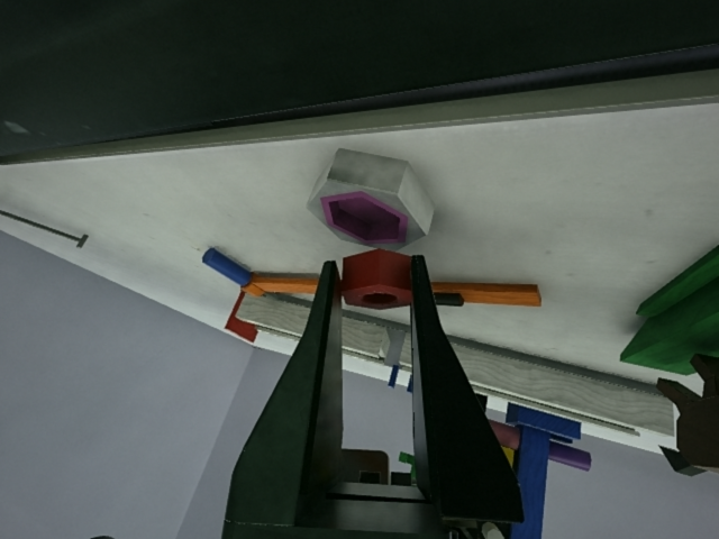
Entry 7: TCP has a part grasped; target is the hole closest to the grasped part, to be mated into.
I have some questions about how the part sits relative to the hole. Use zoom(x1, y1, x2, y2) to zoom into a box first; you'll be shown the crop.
zoom(240, 150, 480, 390)
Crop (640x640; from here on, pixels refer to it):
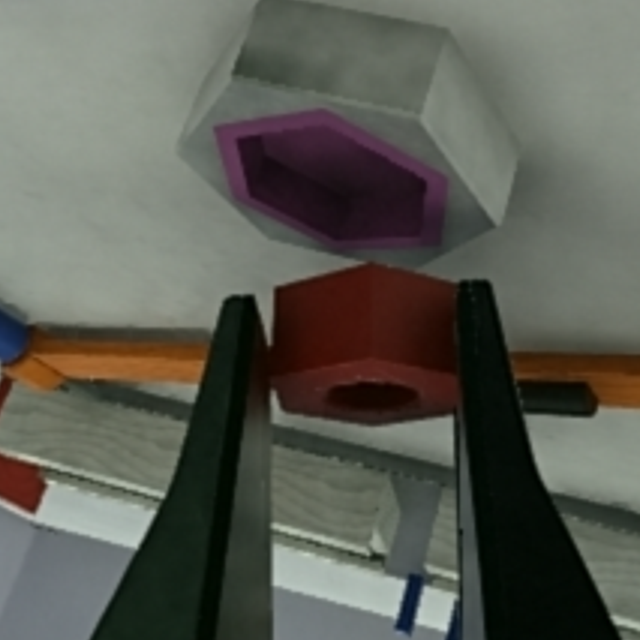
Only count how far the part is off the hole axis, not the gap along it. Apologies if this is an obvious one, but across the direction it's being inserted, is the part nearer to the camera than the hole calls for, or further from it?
further
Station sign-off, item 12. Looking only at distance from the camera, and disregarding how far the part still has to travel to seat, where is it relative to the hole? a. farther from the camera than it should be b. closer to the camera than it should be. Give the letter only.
a
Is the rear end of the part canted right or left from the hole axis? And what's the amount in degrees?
right, 15.1 deg
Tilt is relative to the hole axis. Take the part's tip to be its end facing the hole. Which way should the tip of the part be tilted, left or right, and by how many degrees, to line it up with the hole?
Right, 15.1 degrees
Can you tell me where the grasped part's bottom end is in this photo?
(373, 307)
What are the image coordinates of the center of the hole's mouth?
(331, 188)
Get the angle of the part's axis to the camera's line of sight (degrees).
67.2 deg
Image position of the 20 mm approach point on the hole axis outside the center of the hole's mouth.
(292, 305)
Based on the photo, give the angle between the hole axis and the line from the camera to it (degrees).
60.6 deg
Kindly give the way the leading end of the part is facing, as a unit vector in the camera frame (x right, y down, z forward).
[0.03, -0.93, 0.38]
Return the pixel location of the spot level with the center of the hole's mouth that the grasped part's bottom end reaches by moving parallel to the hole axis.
(398, 223)
